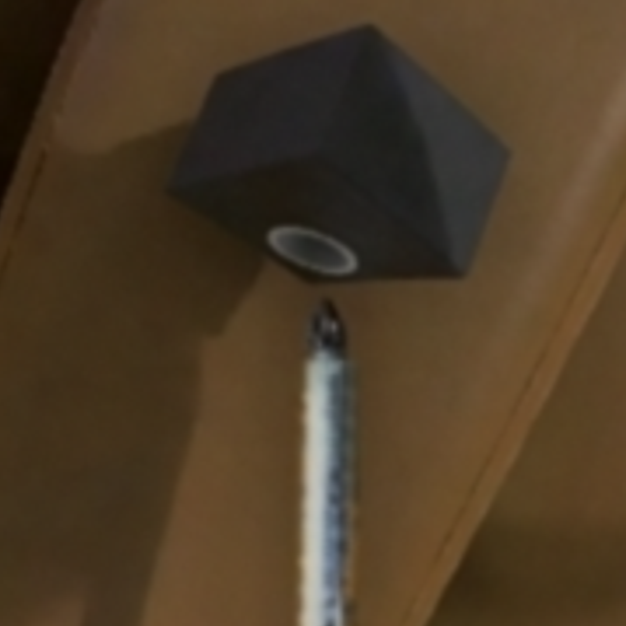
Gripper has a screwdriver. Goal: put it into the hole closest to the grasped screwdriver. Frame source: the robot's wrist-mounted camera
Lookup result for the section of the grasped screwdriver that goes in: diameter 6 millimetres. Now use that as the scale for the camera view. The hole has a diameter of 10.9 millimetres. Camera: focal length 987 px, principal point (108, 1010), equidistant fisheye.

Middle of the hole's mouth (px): (312, 250)
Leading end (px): (326, 298)
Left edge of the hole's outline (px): (275, 237)
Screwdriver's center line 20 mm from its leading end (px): (327, 421)
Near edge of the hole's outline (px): (317, 236)
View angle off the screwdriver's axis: 67.7 deg
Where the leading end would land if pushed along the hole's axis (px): (334, 276)
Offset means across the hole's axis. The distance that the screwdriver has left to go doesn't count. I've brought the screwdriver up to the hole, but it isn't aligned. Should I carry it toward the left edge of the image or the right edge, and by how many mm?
The left edge, 4.3 mm
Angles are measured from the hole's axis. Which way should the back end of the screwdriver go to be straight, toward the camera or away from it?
Away from the camera, by 2.4°.
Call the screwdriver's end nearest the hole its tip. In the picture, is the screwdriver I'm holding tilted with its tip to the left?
Yes
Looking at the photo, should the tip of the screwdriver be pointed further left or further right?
It should be pointed further right.
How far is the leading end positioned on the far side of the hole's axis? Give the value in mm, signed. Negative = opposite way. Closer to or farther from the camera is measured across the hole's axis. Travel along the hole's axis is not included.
6.4
